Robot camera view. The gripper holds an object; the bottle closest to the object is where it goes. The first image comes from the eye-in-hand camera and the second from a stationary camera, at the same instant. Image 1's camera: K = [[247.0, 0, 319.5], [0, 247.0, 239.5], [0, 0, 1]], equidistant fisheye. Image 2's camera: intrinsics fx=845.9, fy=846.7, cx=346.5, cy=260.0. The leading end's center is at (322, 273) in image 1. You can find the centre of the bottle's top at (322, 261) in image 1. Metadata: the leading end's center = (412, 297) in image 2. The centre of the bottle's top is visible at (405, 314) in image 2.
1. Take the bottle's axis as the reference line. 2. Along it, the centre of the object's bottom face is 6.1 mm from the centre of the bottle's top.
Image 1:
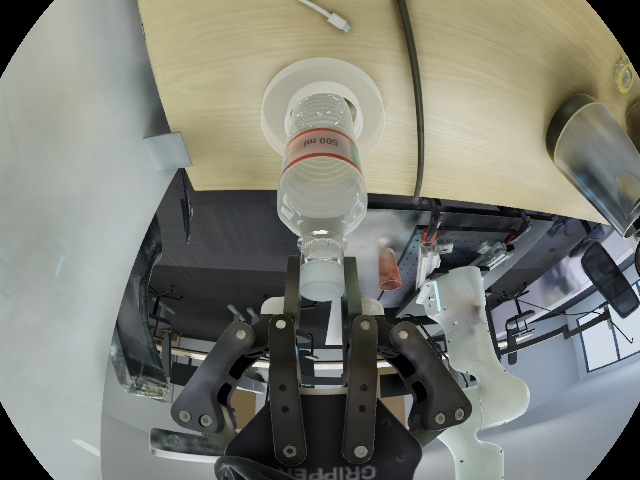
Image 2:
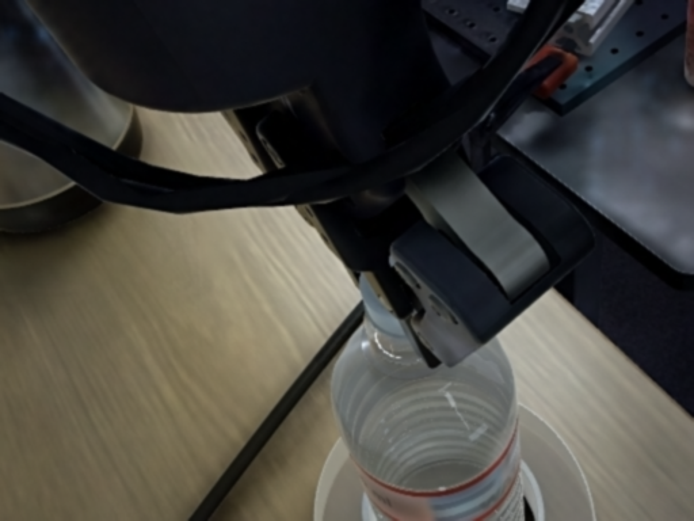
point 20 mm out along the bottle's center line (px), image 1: (322, 293)
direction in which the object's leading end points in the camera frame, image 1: [0.00, -0.76, 0.65]
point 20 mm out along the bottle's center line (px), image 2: (396, 275)
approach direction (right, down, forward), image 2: [0.18, 0.60, 0.78]
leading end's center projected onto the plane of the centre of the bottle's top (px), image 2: (415, 308)
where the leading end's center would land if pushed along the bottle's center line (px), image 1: (322, 264)
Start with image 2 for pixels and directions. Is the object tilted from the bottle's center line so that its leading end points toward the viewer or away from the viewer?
away
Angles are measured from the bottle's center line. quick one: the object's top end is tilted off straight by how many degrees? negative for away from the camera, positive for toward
+3°
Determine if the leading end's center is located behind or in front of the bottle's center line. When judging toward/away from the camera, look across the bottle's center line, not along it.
behind
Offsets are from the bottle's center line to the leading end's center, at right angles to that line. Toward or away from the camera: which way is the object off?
Away from the camera
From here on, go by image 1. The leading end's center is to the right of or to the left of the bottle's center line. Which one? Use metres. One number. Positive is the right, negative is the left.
0.000
